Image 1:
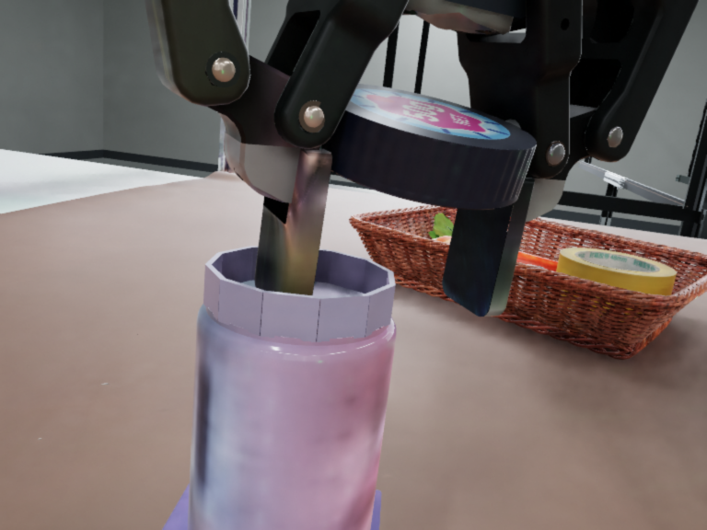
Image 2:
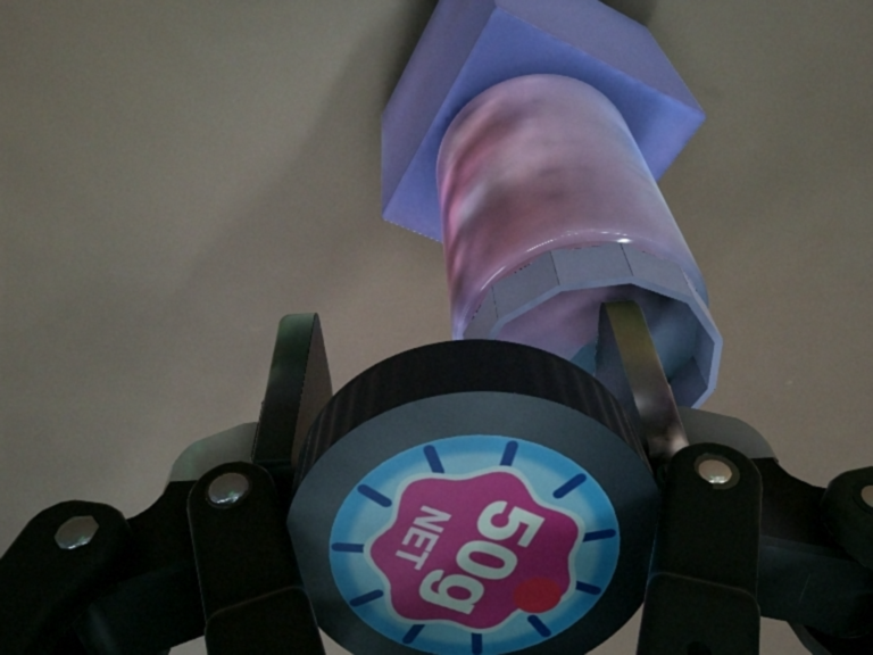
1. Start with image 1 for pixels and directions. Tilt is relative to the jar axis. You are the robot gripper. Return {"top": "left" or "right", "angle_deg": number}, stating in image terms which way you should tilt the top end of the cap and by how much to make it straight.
{"top": "left", "angle_deg": 7}
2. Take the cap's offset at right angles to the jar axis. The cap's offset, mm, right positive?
23.5 mm
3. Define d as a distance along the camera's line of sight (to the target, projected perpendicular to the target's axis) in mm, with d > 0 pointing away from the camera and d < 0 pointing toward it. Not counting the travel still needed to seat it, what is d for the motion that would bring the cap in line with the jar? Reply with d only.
-6.8
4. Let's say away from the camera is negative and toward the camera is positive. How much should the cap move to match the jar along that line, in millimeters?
+6.8 mm
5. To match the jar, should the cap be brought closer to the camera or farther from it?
Closer
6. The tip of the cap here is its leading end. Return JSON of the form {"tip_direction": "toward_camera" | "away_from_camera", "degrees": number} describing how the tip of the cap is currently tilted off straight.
{"tip_direction": "away_from_camera", "degrees": 11}
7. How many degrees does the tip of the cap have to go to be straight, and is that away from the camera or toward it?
11°, toward the camera
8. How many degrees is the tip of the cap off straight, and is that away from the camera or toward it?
11°, away from the camera
